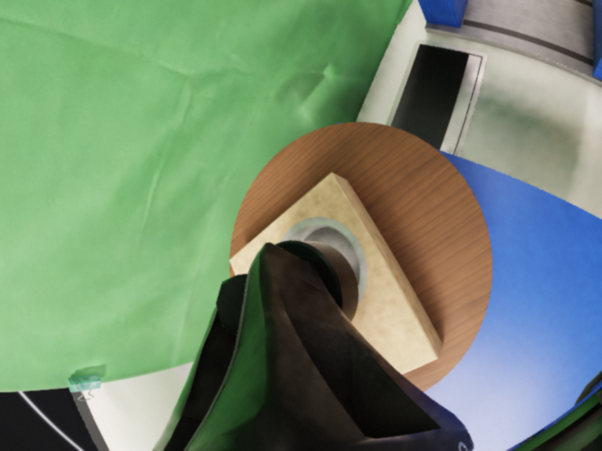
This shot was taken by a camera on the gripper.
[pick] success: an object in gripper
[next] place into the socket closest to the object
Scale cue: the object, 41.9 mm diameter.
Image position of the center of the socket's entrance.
(315, 271)
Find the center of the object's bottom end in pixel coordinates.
(312, 291)
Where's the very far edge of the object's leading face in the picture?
(274, 296)
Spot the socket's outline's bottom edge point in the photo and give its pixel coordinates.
(323, 317)
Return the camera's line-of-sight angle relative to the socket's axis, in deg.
32°
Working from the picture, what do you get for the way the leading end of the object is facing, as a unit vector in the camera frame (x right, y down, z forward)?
[0.56, 0.06, 0.82]
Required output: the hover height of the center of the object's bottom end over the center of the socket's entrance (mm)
12 mm
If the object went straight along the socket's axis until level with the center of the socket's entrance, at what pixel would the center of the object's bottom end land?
(326, 288)
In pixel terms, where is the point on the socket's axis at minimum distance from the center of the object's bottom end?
(301, 273)
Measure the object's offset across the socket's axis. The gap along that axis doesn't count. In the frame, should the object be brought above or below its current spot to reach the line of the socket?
Above
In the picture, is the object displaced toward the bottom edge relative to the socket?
Yes
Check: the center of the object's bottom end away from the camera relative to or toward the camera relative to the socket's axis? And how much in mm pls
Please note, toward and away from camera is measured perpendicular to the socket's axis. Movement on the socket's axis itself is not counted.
Toward, 4 mm
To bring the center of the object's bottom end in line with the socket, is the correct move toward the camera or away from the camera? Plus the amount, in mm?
Away, 4 mm
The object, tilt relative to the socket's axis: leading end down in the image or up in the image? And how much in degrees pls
Up, 1°
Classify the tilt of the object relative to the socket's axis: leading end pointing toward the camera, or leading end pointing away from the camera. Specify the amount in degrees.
0°
